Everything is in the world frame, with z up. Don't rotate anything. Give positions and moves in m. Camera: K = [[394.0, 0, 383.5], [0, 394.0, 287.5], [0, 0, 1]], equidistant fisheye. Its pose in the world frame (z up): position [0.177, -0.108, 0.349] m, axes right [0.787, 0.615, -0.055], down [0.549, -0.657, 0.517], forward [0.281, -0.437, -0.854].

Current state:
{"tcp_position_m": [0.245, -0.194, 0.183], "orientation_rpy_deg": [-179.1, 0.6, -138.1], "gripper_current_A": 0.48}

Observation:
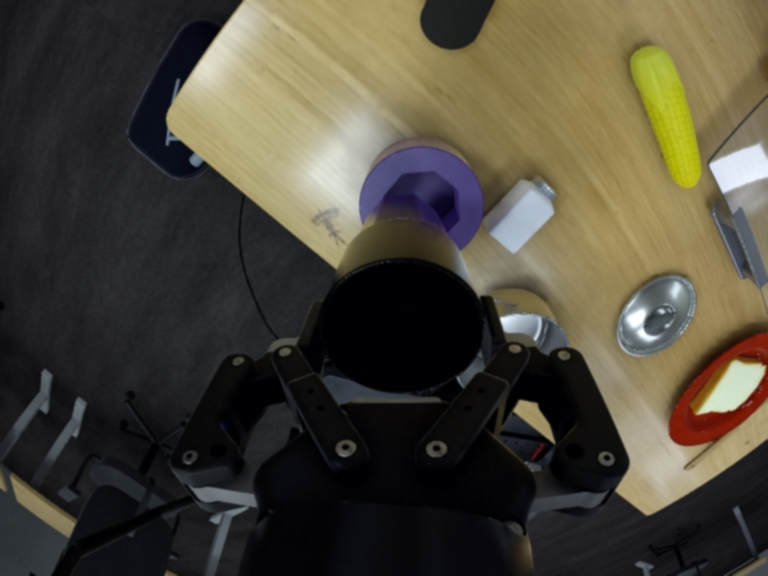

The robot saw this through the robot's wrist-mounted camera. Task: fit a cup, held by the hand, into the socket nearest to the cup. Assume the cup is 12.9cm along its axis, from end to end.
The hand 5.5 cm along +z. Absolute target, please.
[0.245, -0.194, 0.238]

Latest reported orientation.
[-179.1, 0.6, -138.1]
